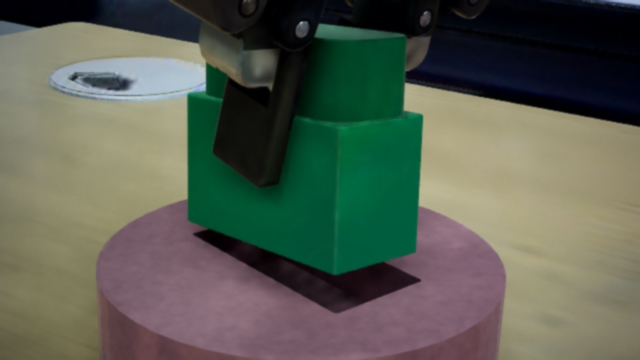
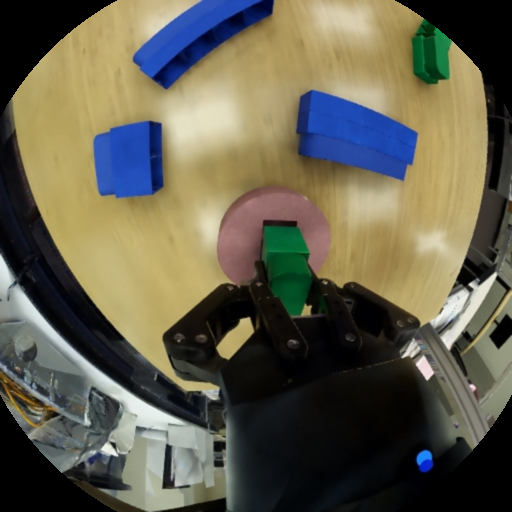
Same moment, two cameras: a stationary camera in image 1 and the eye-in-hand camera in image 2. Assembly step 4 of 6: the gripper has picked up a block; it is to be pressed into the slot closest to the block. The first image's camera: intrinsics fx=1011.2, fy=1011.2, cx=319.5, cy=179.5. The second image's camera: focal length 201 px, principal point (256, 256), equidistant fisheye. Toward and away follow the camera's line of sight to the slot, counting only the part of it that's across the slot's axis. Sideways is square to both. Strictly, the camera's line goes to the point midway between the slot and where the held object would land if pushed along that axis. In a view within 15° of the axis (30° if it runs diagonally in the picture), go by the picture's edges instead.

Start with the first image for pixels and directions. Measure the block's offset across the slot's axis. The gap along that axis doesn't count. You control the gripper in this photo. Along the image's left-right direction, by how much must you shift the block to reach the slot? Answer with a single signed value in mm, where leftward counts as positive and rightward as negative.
-1.6 mm
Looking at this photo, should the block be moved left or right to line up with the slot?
It should be moved right.
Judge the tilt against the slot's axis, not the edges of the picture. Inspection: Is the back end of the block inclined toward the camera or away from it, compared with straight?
The back end is inclined 6.4° away from the camera.
